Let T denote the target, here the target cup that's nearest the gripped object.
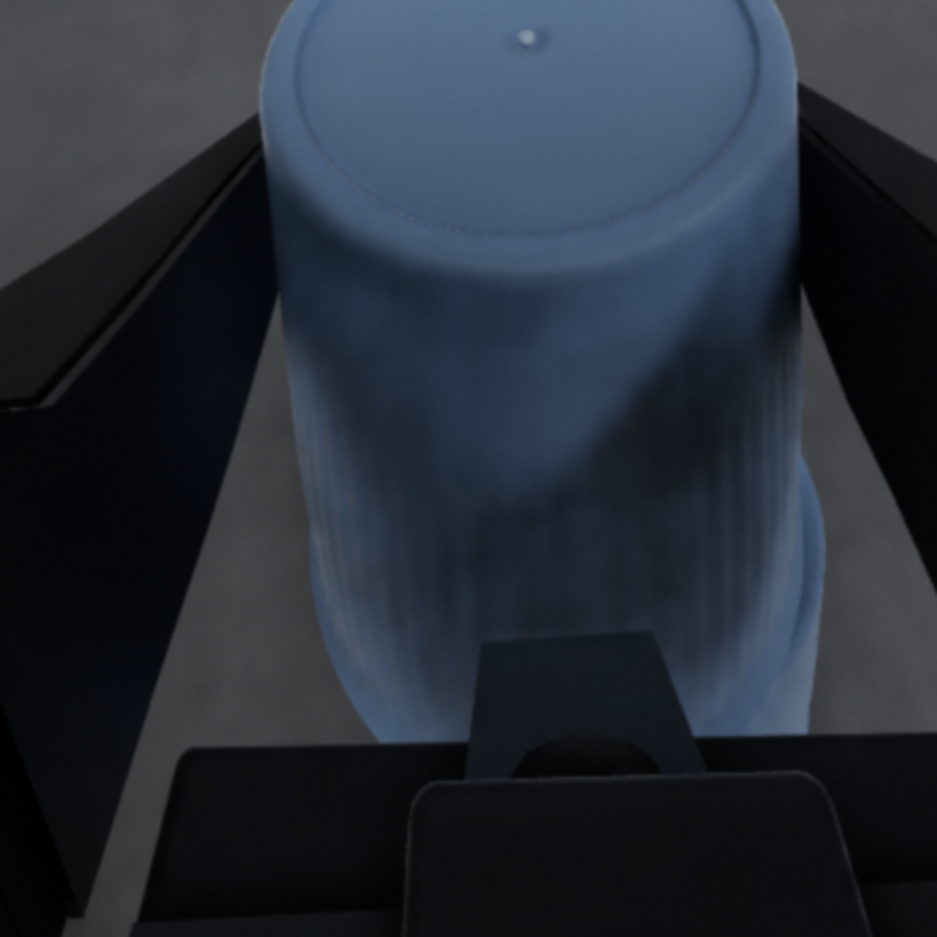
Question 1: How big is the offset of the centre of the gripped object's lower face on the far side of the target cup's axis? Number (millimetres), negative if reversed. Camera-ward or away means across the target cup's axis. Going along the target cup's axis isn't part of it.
-4
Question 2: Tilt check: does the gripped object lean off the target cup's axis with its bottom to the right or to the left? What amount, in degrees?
1 deg right
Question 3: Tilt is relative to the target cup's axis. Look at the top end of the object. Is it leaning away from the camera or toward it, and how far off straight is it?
Away from the camera, 4 degrees
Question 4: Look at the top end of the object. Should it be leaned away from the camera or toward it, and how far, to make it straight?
Toward the camera, 4 degrees
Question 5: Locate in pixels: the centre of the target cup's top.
[665, 504]
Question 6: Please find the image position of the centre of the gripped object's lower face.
[553, 485]
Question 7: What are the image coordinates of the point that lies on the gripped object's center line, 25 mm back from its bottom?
[549, 414]
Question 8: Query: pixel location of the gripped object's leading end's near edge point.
[516, 827]
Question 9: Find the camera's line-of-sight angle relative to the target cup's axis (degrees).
18
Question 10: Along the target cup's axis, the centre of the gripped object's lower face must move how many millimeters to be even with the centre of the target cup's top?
12 mm
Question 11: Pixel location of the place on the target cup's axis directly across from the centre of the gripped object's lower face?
[669, 479]
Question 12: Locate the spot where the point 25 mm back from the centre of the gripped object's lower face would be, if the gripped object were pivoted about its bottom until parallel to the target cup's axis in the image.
[551, 426]
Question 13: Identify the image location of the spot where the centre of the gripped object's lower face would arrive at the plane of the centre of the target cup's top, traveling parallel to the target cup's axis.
[554, 510]
